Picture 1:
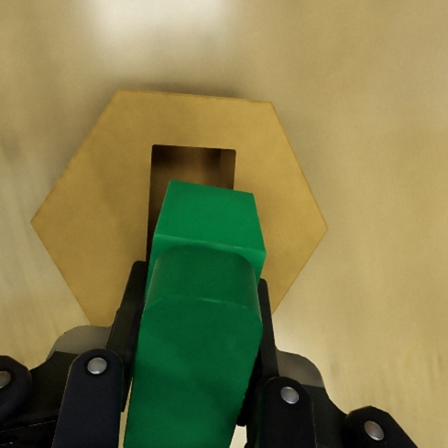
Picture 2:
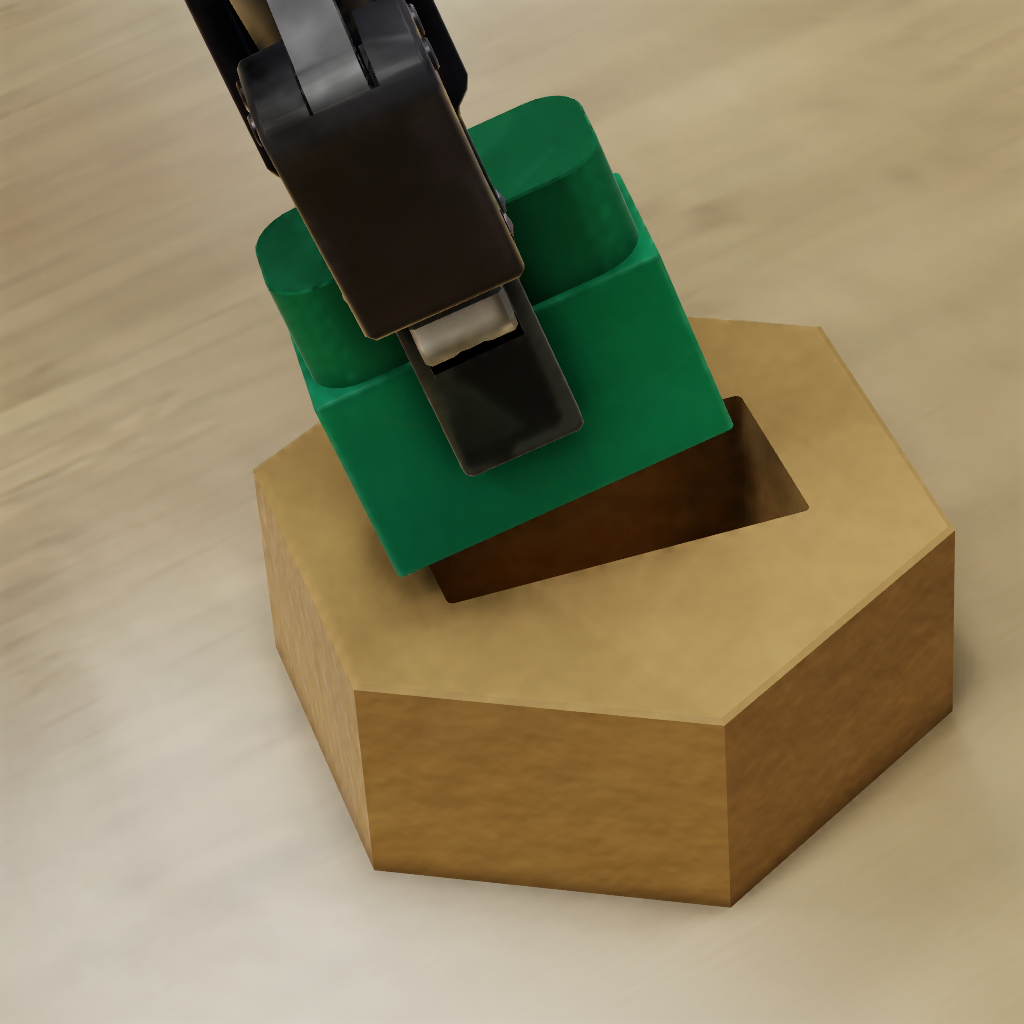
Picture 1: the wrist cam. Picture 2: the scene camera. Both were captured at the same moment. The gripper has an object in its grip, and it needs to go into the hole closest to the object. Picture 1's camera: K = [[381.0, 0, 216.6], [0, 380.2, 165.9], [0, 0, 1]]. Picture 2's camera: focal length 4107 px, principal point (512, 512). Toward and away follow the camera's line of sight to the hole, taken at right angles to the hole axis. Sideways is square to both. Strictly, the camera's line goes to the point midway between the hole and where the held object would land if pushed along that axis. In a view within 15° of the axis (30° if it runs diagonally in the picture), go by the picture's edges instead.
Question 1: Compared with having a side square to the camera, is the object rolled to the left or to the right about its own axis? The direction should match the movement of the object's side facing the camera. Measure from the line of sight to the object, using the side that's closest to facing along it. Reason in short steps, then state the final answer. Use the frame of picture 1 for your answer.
Across its leading end, its midline runs from (158, 252) to (237, 264)
Square to the camera, that would run from (158, 255) to (237, 261)
So it's rolled about 6° to the right
Final answer: Right
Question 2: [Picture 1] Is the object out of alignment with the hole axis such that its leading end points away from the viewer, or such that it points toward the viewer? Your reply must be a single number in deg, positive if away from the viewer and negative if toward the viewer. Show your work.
Leading end at (198, 258)
50 mm back along its center line: (189, 368)
If it were straight, that would be at (222, 323)
The difference has a component of 32.5 px away from the viewer
At about 3.49 px/mm, that's 32.5 / 3.49 = 9.3 mm
Its tail end leans asin(9.3 / 50) = 11° that way, so its leading end points toward the viewer
Final answer: -11
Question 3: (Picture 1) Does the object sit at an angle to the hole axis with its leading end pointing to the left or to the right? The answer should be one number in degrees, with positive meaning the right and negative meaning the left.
14
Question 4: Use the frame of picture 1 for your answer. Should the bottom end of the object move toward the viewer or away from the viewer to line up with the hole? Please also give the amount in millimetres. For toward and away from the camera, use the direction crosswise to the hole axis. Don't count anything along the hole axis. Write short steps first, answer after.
Picture 1: leading end at (198, 258), hole at (190, 226)
Picture 2: leading end at (547, 457), hole at (598, 496)
Let g be the gap along the axis, d the offset away from picture 1's camera, and s the offset to the right in picture 1
s ≈ -1.8 mm
In picture 1 it looks 12.8 mm out along the axis: 0.27 g + 0.96 d + 0.02 s = 12.8
In picture 2 it looks 7.3 mm out along the axis: 0.77 g - 0.42 d - 0.48 s = 7.3
Solving: g = 13.6 mm, d = 9.6 mm
Final answer: 9.6 mm toward
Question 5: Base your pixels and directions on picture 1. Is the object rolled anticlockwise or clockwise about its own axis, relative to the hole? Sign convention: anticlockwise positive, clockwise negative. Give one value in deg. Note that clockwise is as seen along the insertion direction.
-5
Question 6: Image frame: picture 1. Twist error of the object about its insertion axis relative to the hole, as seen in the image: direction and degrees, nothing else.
clockwise 5°
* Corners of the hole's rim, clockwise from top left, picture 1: (152, 144), (236, 149), (225, 301), (143, 302)
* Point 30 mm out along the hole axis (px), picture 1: (199, 248)
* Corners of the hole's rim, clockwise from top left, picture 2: (388, 484), (739, 394), (811, 509), (448, 604)
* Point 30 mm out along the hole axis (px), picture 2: (590, 362)
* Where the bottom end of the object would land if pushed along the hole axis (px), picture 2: (551, 517)
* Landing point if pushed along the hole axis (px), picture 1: (193, 247)
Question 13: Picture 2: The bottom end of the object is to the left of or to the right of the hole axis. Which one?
Left
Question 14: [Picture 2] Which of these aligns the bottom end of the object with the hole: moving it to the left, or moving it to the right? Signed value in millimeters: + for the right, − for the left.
8.3
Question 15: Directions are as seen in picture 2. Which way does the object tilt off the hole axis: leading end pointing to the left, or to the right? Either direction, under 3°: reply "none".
Right
